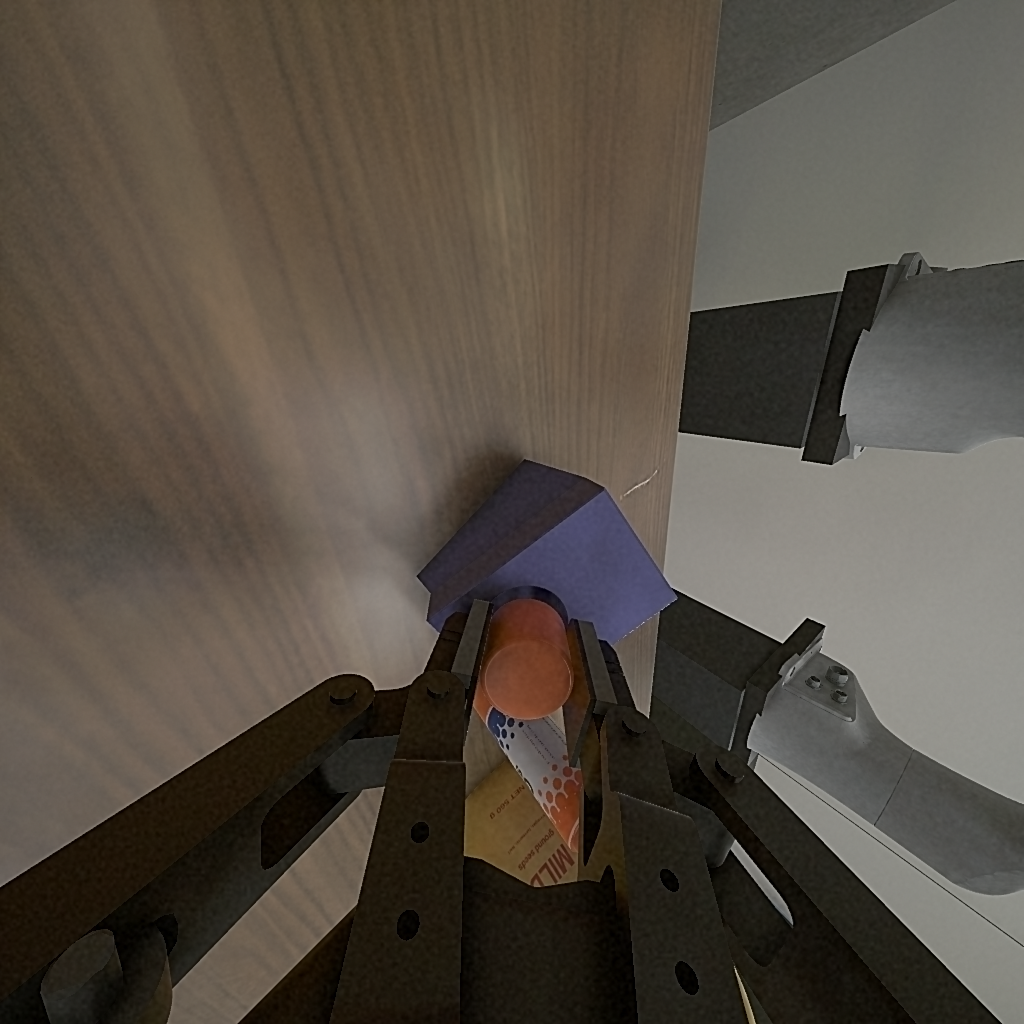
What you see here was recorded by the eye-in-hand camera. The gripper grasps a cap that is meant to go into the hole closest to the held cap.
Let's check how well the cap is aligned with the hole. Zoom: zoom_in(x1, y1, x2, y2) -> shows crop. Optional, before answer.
zoom_in(440, 550, 610, 720)
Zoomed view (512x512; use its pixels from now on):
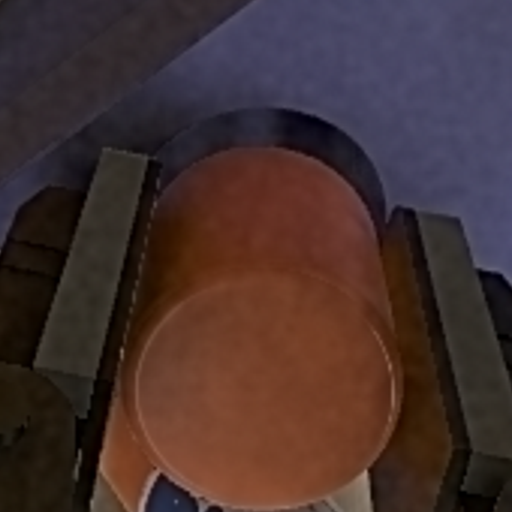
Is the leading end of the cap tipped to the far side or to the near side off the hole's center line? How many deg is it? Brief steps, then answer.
Leading end at (259,254)
20 mm back along its center line: (260,363)
If it were straight, that would be at (295,373)
The difference has a component of 17.3 px to the near side
At about 8.42 px/mm, that's 17.3 / 8.42 = 2.1 mm
Its tail end leans asin(2.1 / 20) = 6° that way, so its leading end points to the far side
So: 6° to the far side
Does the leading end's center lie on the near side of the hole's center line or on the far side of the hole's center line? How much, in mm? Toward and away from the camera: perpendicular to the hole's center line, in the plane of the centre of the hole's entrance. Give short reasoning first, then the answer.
Leading end at (259,254), hole at (254,231)
Gap along the axis ≈ 4.2 mm
Pushed straight in, it lands at (253,234)
Its miss has a component of 2.4 px to the far side
Scale that way ≈ 7.21 px/mm
Offset = 2.4 / 7.21 = 0.3 mm
So: 0.3 mm to the far side
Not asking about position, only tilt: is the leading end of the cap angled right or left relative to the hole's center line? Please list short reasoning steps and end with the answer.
Leading end at (259,254)
20 mm back along its center line: (260,363)
If it were straight, that would be at (295,373)
The difference has a component of 31.0 px left
At about 10.17 px/mm, that's 31.0 / 10.17 = 3.0 mm
Its tail end leans asin(3.0 / 20) = 9° that way, so its leading end points right
So: Right
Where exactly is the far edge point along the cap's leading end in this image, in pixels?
(288,356)
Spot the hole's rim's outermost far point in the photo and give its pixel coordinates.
(287,340)
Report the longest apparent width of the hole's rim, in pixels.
272
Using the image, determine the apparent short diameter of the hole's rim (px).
234
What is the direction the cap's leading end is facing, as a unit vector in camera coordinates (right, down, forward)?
[0.04, -0.20, 0.98]
